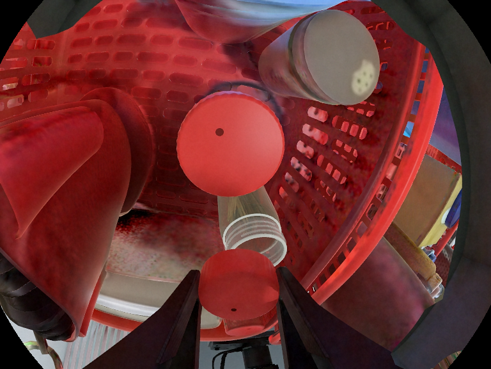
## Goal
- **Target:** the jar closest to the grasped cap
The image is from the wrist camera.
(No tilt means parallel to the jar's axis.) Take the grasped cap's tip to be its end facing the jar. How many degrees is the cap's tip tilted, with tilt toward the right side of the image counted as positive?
4°

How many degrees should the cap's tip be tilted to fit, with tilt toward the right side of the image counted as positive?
-4°

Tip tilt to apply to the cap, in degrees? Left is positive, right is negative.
+4°

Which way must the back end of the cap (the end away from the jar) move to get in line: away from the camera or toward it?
Away from the camera

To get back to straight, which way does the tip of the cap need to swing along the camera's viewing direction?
Toward the camera

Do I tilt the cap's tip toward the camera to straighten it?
Yes.

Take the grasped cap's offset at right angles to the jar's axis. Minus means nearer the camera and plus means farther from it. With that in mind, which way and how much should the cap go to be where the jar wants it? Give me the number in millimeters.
-7.7 mm

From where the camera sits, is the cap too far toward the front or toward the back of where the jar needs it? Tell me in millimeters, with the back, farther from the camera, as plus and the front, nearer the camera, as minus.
+7.7 mm

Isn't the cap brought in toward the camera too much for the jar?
No

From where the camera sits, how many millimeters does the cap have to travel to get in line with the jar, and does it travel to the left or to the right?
13.3 mm, to the right

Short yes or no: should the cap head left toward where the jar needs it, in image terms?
No
